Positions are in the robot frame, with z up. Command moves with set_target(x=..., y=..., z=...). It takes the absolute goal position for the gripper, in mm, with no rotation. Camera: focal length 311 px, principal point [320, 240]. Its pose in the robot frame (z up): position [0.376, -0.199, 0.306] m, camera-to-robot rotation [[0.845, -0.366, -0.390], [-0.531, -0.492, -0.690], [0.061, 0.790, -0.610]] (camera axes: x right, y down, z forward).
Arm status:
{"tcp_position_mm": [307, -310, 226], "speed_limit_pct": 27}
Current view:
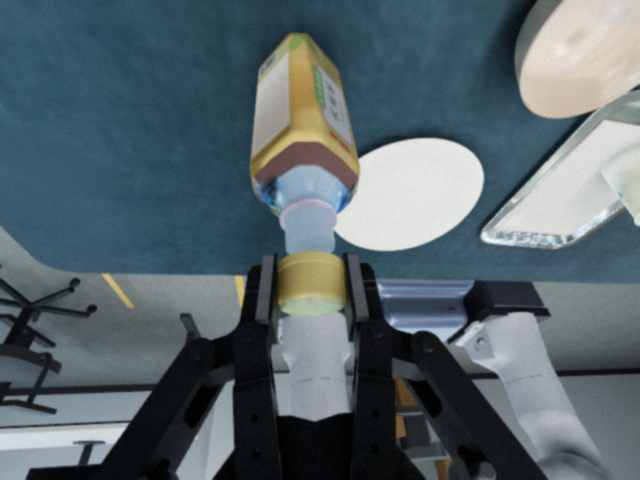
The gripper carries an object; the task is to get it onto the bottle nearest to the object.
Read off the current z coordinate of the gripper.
226

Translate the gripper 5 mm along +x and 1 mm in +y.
set_target(x=312, y=-309, z=226)
